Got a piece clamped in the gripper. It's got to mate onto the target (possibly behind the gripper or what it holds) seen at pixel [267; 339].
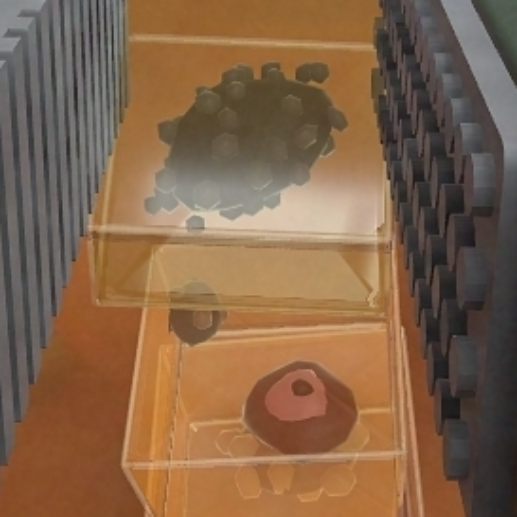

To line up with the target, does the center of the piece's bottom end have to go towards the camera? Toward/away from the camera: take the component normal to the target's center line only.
yes

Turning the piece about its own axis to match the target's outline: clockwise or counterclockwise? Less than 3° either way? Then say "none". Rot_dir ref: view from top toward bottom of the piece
none

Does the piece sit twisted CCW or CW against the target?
It sits twisted 1.8° CW.

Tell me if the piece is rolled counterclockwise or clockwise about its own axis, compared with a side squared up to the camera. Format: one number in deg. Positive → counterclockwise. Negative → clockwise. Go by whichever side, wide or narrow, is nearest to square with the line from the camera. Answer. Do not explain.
-4.1

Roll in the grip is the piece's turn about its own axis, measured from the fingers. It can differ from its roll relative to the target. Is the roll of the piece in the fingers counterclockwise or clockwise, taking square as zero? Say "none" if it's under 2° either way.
none

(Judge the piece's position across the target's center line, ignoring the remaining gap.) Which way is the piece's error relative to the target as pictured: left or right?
Right

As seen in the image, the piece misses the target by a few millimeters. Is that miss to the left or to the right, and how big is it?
To the right, 1.2 mm

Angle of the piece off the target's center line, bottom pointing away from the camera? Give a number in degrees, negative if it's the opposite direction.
+21.2

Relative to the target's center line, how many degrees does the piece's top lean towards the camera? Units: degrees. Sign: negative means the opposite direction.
+21.2

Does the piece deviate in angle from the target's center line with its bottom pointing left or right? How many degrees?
left, 3.8°

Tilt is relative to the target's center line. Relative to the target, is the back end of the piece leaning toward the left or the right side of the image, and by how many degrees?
Toward the right side, 3.8 degrees

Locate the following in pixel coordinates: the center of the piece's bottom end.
(248, 170)

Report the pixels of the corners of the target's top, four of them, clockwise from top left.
(149, 243), (396, 228), (410, 456), (117, 469)

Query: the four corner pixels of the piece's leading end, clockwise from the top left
(121, 36), (389, 47), (390, 319), (90, 307)

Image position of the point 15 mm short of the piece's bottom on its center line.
(246, 96)

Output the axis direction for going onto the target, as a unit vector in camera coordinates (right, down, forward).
[0.11, 0.73, 0.67]

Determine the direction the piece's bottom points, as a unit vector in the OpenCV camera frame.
[-0.02, 0.46, 0.89]

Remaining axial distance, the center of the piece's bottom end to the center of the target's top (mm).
19.2 mm

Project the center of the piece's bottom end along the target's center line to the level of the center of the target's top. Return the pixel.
(269, 293)
